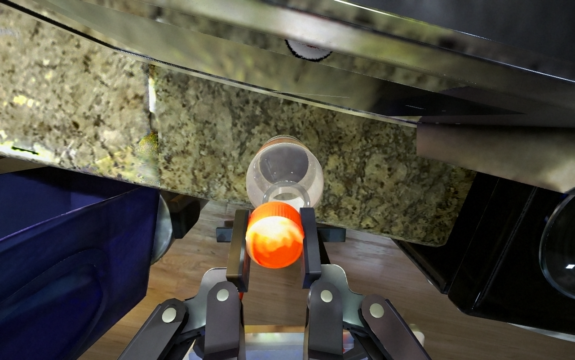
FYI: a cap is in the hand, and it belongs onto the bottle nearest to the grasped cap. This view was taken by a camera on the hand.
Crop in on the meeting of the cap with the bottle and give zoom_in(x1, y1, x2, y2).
zoom_in(210, 130, 340, 260)
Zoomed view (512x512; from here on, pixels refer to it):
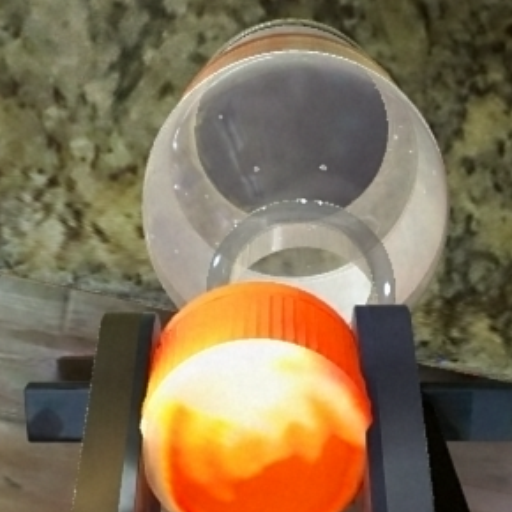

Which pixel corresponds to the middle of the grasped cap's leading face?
[257, 380]

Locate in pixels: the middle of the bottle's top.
[301, 293]

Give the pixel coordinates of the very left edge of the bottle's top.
[205, 294]

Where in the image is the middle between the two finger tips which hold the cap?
[260, 335]

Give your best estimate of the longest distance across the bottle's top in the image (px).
191 px

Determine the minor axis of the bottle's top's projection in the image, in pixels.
179 px

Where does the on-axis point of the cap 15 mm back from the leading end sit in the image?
[257, 442]

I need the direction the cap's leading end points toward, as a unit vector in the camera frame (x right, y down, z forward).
[-0.05, -0.31, 0.95]

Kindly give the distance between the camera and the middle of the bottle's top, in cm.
16.3 cm

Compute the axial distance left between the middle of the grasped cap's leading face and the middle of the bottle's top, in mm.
35 mm

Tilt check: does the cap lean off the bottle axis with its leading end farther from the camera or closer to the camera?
Closer

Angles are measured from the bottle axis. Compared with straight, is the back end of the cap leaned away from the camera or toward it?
Away from the camera

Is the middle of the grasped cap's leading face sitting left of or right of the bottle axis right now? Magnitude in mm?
Left, 7 mm
